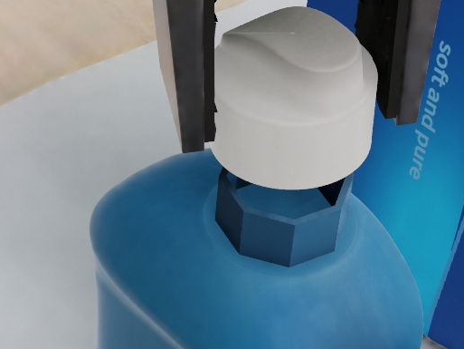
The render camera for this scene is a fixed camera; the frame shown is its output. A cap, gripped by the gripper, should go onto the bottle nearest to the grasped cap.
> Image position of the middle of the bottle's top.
(287, 174)
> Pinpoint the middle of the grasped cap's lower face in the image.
(290, 136)
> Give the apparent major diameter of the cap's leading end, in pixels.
162 px
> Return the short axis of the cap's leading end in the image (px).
103 px
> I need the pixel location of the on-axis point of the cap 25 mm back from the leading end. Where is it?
(292, 30)
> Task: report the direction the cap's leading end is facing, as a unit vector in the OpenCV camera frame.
[-0.06, 0.74, 0.67]
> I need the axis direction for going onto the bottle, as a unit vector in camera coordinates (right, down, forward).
[-0.14, 0.68, 0.72]
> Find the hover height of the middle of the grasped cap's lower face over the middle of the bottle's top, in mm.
7.8 mm
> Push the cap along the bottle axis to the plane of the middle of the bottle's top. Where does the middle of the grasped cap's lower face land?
(286, 164)
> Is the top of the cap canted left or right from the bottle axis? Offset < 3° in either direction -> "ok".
left
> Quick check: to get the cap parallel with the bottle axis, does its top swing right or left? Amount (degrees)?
right, 4.6°
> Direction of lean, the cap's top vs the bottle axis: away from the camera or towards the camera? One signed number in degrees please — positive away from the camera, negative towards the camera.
3.8
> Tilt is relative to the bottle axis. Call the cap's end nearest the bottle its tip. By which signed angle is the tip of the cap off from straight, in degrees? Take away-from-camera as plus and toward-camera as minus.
-3.8°
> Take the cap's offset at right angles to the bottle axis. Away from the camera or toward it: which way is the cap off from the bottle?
away
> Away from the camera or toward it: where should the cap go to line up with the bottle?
Toward it
